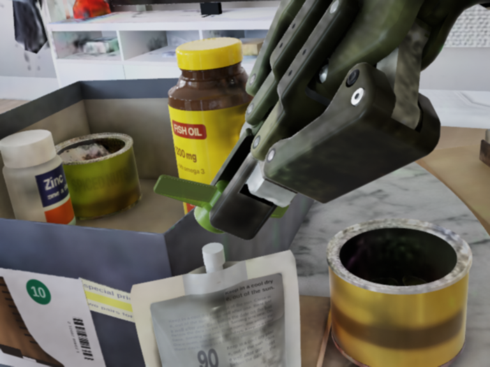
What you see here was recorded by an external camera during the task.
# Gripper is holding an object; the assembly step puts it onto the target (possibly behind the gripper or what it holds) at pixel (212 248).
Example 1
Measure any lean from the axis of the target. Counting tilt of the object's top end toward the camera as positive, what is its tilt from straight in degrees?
13°
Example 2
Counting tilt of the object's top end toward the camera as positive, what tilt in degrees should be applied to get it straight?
-13°
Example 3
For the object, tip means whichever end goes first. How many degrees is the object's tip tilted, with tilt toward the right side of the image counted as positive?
-32°
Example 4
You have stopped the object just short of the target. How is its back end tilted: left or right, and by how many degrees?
Right, 32°
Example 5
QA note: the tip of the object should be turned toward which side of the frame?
Right
